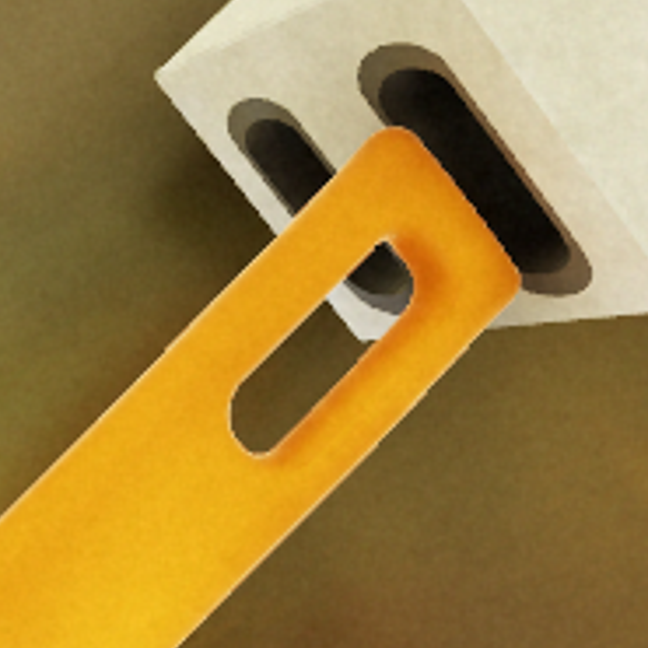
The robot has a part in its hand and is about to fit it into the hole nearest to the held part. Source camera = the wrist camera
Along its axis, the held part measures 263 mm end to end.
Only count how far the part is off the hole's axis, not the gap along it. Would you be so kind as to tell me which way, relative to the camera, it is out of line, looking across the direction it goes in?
Away from the camera
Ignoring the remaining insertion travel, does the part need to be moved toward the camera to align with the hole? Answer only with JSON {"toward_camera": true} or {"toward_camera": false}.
{"toward_camera": true}
